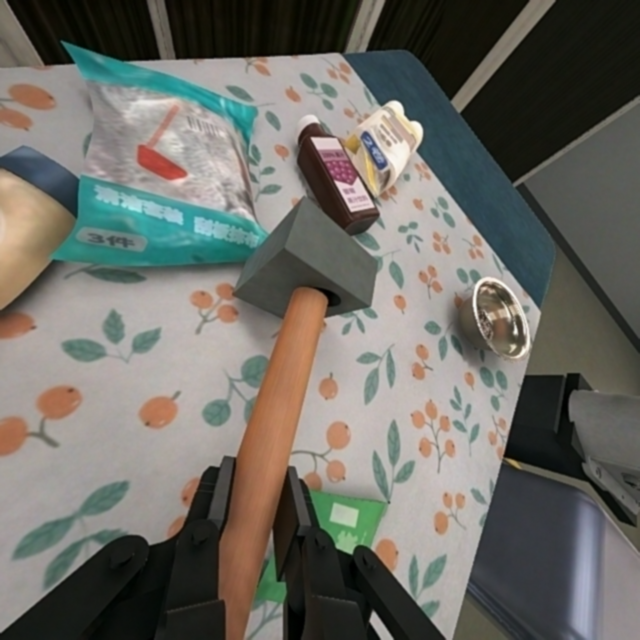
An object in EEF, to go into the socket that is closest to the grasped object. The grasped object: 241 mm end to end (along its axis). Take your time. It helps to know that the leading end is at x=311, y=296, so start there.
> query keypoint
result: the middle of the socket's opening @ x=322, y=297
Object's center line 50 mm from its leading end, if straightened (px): x=291, y=363
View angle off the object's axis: 62°
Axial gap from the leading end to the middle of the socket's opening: 2 mm
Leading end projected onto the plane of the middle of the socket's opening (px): x=311, y=294
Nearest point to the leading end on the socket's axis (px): x=322, y=299
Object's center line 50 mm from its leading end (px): x=291, y=362
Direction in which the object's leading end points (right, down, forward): [0.23, -0.89, 0.39]
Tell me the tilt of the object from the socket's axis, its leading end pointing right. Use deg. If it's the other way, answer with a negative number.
0
